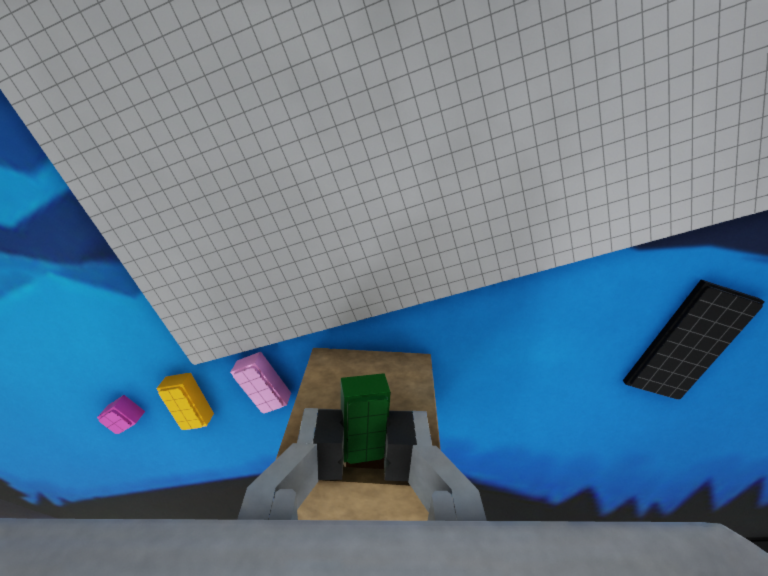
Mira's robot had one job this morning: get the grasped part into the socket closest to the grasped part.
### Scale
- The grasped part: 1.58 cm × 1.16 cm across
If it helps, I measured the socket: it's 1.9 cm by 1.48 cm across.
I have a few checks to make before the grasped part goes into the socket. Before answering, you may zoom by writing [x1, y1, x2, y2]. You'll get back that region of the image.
[280, 360, 450, 530]
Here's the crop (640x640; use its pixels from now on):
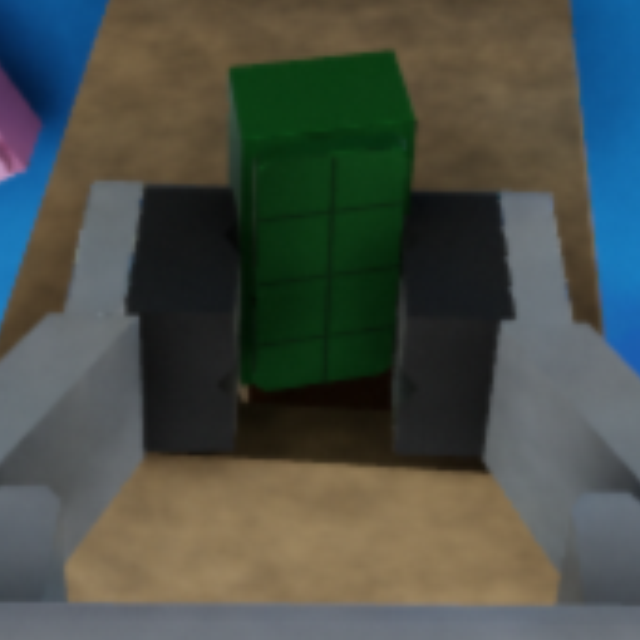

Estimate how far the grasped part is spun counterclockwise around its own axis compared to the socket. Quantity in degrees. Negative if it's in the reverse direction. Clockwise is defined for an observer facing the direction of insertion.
+15

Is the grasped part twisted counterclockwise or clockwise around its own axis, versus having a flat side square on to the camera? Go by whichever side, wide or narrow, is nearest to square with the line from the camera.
counterclockwise

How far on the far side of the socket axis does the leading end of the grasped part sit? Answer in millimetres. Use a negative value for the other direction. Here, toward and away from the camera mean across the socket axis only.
-2.6

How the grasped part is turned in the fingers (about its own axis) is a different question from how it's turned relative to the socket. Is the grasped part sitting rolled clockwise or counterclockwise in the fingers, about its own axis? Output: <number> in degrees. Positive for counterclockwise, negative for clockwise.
+11

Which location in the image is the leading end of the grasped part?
[313, 344]

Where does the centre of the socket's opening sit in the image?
[330, 344]

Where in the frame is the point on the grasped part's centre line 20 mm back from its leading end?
[319, 196]

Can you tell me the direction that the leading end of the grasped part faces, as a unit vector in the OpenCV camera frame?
[-0.05, 0.88, 0.47]

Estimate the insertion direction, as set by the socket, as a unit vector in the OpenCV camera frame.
[-0.04, 0.88, 0.47]

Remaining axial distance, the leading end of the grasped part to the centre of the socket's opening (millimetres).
3.2 mm

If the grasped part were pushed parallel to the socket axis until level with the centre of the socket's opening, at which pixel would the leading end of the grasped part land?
[313, 366]

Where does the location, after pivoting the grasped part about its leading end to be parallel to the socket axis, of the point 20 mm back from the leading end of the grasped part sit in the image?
[316, 196]

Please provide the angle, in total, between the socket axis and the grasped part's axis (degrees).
1

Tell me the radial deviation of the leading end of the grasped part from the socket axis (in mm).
3.1
